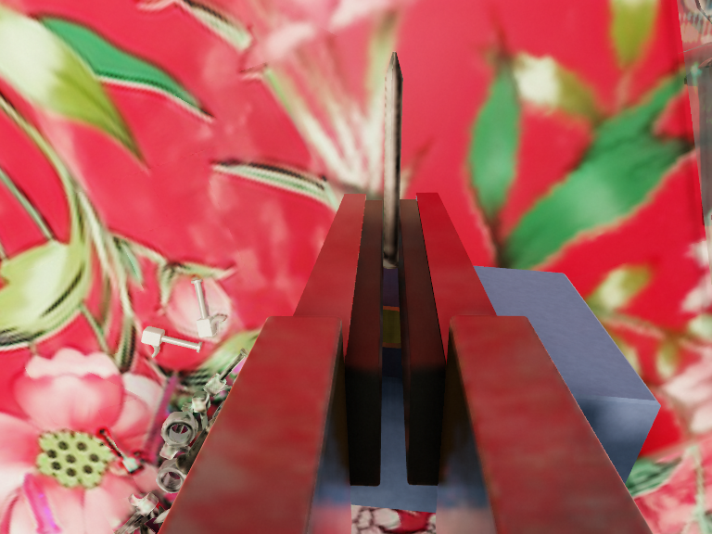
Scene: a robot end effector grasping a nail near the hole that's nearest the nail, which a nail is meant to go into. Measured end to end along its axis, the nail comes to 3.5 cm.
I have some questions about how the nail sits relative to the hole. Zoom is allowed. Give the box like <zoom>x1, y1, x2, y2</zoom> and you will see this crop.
<zoom>200, 0, 570, 370</zoom>
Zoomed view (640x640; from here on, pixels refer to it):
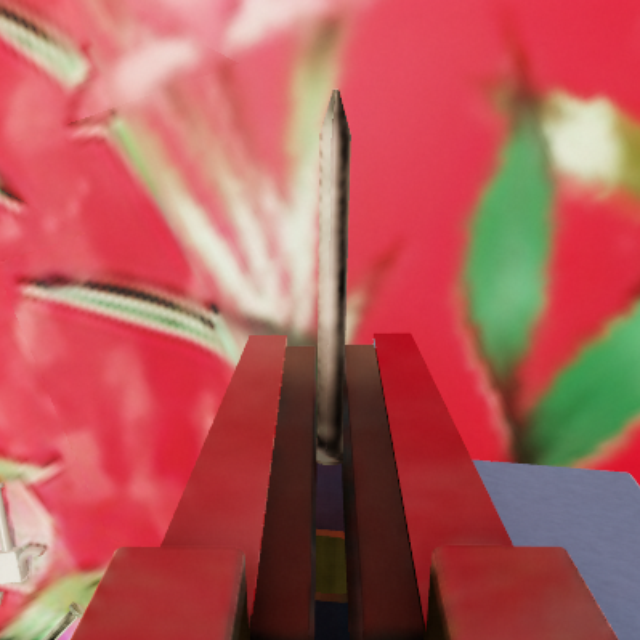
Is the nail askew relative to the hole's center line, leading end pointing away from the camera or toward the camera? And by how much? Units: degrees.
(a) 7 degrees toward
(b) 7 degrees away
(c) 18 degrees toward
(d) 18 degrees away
b
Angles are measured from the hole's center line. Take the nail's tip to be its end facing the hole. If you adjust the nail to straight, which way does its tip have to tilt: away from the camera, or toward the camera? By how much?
Toward the camera, 7 degrees
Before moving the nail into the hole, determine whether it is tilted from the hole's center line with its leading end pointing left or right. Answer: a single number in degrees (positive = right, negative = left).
4
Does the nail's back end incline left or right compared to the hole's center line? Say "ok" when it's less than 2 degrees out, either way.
left
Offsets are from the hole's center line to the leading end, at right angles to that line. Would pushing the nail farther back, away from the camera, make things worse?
Yes
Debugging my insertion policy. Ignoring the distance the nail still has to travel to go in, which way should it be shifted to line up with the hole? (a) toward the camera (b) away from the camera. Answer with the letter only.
a
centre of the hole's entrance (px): (325,563)
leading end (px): (329,454)
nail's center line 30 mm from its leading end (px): (335,150)
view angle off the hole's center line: 57 degrees
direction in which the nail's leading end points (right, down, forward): [0.02, 0.84, 0.54]
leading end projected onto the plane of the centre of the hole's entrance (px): (322,520)
